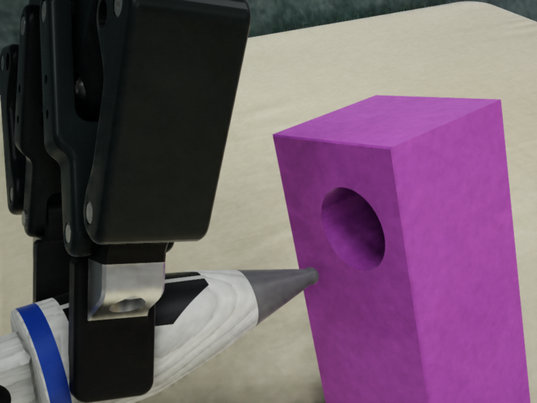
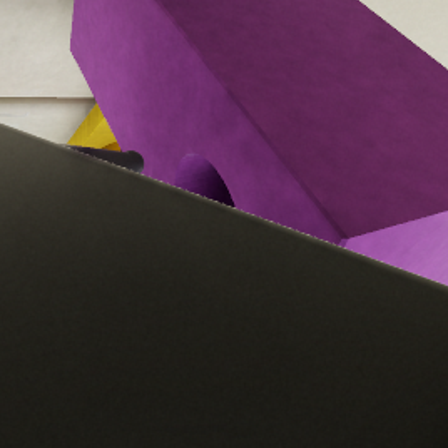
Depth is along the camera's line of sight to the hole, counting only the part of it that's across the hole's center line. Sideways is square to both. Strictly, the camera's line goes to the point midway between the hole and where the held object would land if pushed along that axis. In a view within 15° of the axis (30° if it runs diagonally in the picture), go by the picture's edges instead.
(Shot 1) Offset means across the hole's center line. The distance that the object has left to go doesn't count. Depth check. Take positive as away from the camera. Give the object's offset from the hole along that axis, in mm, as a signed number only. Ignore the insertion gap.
+13

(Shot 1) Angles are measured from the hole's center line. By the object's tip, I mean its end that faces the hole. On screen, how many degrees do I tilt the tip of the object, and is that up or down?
7.8°, up

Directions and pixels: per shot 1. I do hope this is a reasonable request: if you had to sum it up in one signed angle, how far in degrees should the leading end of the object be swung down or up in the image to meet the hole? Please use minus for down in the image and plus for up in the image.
+7.8°

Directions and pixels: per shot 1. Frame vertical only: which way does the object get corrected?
Toward the top

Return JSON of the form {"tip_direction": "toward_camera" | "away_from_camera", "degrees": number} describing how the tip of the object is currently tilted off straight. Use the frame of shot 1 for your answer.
{"tip_direction": "toward_camera", "degrees": 3.7}

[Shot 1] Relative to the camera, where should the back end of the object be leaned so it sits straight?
Toward the camera
